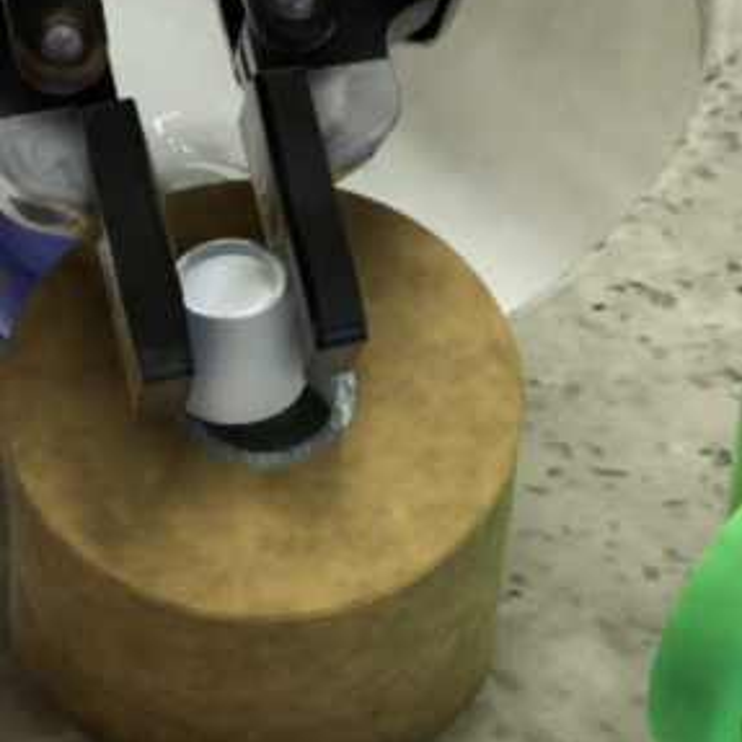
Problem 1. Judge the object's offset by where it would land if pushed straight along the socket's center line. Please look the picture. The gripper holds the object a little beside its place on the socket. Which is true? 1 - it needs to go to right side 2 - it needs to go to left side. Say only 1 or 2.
1

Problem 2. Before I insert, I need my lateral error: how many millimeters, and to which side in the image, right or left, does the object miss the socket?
3.3 mm, left

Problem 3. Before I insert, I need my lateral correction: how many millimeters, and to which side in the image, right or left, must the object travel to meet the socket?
3.3 mm, right

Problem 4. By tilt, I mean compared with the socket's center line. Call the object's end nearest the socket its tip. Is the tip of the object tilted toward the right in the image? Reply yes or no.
yes

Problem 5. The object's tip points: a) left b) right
b

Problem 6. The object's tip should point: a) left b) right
a

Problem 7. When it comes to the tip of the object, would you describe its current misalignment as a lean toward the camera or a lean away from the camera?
Toward

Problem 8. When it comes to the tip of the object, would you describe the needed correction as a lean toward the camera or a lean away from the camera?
Away

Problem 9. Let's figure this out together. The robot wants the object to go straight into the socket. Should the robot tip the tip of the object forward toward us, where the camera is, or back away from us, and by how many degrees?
Back away from us, 13 degrees.
